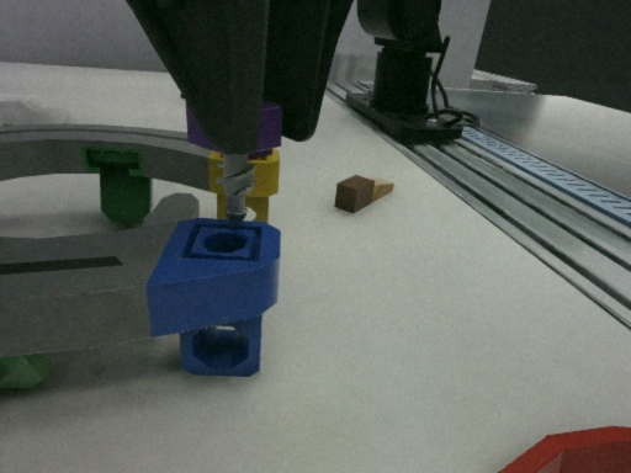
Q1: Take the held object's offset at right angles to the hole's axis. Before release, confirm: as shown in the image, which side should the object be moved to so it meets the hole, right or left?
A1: Left

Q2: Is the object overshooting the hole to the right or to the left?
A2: right

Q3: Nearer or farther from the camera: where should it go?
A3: nearer

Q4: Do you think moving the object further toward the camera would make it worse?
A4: No
